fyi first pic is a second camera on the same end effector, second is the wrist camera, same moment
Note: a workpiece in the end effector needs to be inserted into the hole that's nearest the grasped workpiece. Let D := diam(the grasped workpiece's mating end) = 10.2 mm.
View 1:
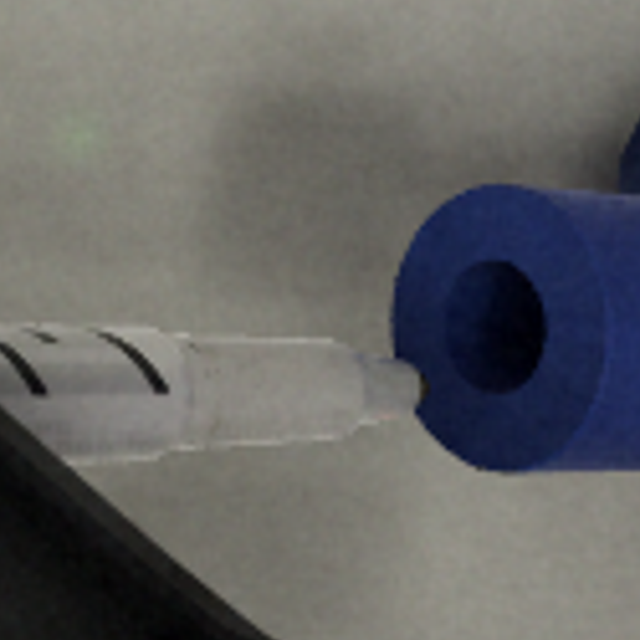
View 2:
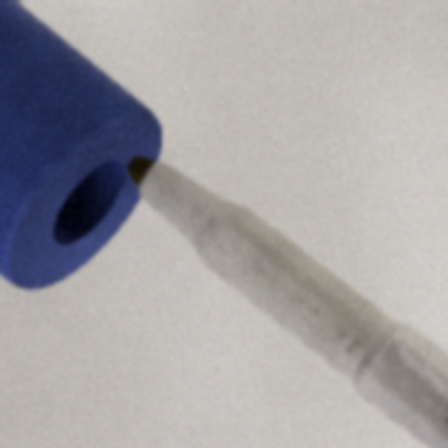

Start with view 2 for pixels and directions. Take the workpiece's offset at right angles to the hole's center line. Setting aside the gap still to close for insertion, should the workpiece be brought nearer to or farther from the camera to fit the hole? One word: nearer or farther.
farther
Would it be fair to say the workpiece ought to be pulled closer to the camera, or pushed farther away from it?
pushed
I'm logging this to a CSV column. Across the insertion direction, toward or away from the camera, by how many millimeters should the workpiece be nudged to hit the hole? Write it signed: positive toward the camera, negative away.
-5
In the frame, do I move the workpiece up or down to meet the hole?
down
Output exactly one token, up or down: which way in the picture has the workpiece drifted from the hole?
up
